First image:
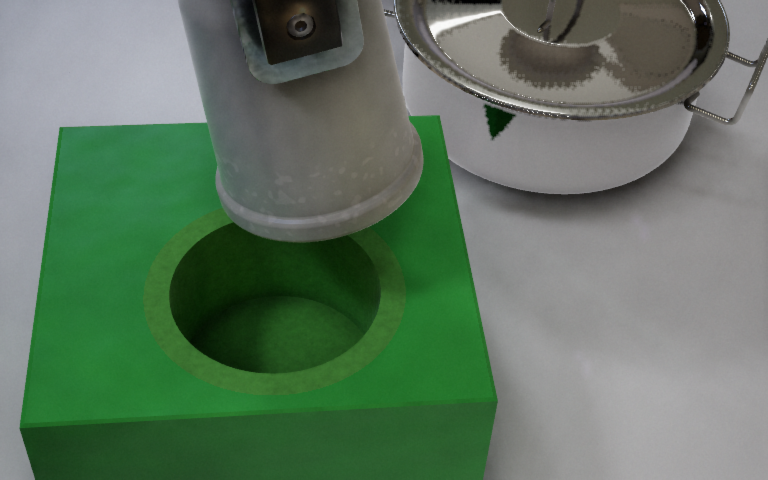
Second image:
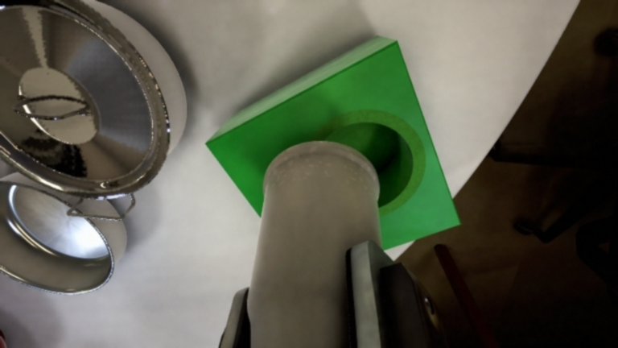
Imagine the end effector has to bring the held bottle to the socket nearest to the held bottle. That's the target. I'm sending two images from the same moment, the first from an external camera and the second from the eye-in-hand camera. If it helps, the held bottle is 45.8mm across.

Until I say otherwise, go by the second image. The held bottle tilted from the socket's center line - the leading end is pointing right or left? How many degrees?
3° right
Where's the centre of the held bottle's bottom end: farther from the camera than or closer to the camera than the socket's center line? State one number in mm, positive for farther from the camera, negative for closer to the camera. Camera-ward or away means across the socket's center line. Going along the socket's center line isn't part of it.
-5.7
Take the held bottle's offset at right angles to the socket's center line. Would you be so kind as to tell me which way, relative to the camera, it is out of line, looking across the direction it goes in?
Toward the camera
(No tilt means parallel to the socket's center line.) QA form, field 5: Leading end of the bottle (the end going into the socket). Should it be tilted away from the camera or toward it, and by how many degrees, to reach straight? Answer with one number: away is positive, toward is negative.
12°
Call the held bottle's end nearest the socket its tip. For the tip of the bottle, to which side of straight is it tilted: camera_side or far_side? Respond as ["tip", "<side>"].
["tip", "camera_side"]
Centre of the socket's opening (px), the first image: (275, 289)
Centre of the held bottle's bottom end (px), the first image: (321, 176)
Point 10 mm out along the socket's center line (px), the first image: (274, 258)
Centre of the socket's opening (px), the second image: (361, 170)
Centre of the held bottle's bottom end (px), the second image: (320, 186)
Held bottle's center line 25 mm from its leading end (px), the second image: (319, 237)
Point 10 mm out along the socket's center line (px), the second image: (364, 181)
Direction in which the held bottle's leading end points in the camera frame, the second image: [0.05, -0.66, 0.75]
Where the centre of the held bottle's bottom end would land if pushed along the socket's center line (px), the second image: (320, 165)
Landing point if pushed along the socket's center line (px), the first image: (321, 236)
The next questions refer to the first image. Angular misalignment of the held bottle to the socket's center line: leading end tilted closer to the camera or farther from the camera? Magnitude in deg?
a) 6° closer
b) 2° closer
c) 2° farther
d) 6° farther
a
